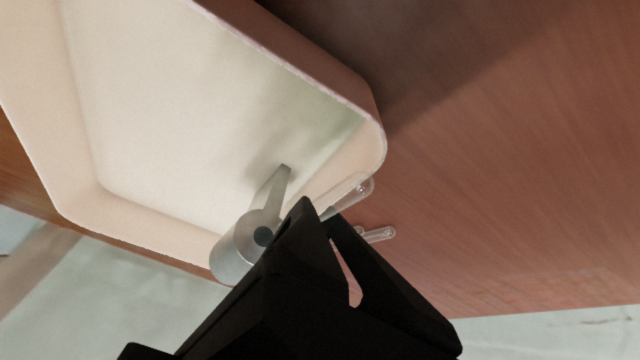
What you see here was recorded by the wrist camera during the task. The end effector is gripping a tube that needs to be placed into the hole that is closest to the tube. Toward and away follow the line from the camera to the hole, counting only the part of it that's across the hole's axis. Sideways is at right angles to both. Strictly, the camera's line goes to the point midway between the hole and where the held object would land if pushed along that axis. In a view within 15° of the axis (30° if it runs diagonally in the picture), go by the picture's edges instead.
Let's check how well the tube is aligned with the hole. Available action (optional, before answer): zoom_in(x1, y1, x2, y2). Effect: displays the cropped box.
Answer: zoom_in(220, 190, 320, 290)
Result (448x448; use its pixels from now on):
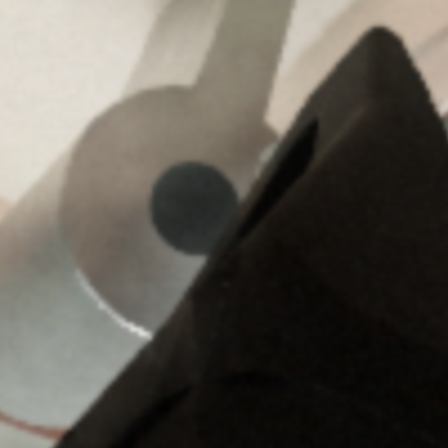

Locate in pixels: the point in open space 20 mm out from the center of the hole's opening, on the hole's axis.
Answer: [264, 154]

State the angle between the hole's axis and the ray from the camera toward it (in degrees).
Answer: 30 degrees

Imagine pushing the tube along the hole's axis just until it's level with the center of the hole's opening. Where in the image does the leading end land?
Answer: [267, 202]

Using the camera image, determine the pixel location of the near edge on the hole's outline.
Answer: [159, 235]

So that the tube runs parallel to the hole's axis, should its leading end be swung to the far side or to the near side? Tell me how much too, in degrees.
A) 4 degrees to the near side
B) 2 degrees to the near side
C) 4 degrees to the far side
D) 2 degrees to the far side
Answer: A

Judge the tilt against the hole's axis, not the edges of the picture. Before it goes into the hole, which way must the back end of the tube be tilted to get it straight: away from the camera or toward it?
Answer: The back end must be tilted 4° away from the camera.

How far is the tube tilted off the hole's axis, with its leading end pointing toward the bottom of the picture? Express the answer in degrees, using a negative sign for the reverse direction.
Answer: -2

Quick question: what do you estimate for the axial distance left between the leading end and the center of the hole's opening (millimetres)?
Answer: 8.1 mm

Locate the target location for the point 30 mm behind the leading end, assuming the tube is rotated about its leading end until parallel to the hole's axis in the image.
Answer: [415, 95]

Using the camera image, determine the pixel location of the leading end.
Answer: [294, 182]

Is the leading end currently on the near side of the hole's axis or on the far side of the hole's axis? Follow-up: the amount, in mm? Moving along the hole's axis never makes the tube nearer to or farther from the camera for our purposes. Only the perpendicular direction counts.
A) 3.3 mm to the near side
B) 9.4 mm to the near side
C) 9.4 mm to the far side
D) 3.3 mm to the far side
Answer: C

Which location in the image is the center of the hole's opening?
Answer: [196, 208]

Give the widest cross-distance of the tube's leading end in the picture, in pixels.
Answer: 87 px

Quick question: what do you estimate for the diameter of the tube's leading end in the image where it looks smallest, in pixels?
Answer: 76 px

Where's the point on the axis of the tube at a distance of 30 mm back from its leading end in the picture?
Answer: [410, 110]

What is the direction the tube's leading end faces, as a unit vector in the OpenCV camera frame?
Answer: [-0.55, 0.43, 0.72]

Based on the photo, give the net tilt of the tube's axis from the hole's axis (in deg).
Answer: 4 degrees
